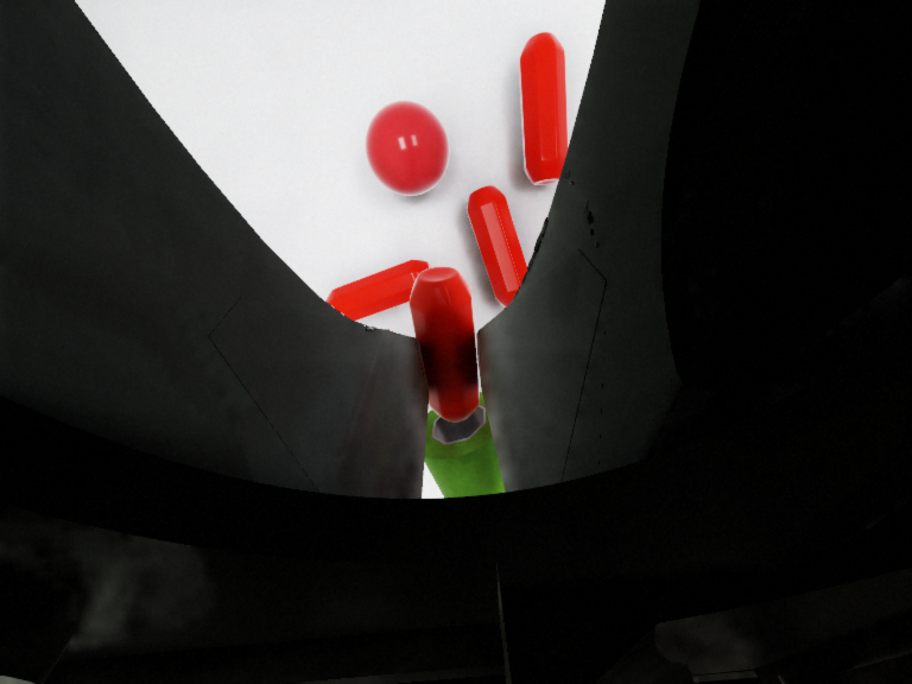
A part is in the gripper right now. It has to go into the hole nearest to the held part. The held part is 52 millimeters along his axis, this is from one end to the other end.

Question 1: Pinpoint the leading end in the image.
(456, 410)

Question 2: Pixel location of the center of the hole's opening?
(458, 421)

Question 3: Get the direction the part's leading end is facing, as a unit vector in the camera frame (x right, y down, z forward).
[0.10, 0.82, 0.57]

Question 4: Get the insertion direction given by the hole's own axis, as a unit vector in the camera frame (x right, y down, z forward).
[0.35, 0.84, 0.41]

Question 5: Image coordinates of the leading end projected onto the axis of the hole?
(456, 417)

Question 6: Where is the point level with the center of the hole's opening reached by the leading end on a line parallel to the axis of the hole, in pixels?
(458, 415)

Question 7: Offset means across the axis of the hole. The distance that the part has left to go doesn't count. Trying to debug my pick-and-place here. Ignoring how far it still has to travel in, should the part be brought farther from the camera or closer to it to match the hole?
Closer

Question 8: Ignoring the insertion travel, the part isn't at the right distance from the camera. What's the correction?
Bring it closer to the camera.

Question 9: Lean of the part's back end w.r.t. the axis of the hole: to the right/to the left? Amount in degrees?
Right, 12°

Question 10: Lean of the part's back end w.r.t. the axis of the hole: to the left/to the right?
Right

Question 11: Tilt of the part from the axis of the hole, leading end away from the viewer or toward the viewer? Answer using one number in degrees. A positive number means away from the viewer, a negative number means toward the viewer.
13

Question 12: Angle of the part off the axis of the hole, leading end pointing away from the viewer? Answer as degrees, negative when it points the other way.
13
